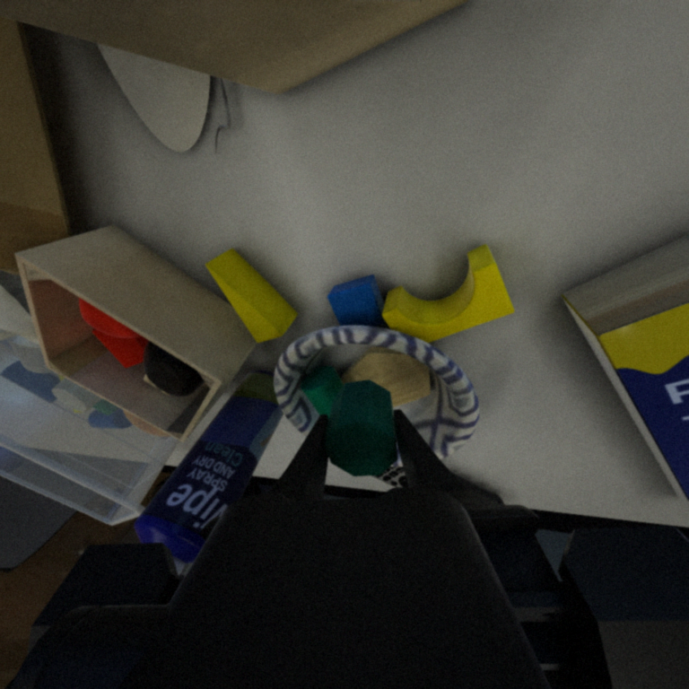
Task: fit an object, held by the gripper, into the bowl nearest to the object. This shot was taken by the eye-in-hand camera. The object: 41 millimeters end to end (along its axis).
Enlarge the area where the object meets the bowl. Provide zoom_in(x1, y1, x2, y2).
zoom_in(180, 190, 540, 550)
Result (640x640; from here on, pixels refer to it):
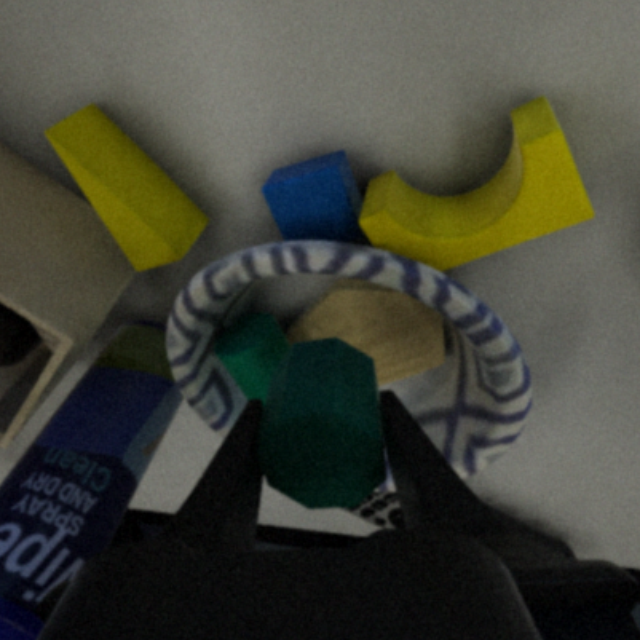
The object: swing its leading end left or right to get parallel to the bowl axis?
right
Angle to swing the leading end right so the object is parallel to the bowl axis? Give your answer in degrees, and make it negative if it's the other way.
7
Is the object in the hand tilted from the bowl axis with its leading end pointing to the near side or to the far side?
far side
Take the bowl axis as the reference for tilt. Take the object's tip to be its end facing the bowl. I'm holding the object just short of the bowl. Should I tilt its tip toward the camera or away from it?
Toward the camera.
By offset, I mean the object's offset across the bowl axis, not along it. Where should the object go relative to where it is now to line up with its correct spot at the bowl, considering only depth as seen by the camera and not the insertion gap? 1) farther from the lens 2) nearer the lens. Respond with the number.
1
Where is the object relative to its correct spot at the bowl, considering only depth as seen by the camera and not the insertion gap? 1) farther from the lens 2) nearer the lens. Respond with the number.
2
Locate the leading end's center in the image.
(325, 381)
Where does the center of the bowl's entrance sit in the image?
(329, 396)
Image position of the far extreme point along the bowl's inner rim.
(311, 472)
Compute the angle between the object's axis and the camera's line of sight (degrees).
38
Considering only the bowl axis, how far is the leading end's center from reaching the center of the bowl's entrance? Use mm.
9.2 mm
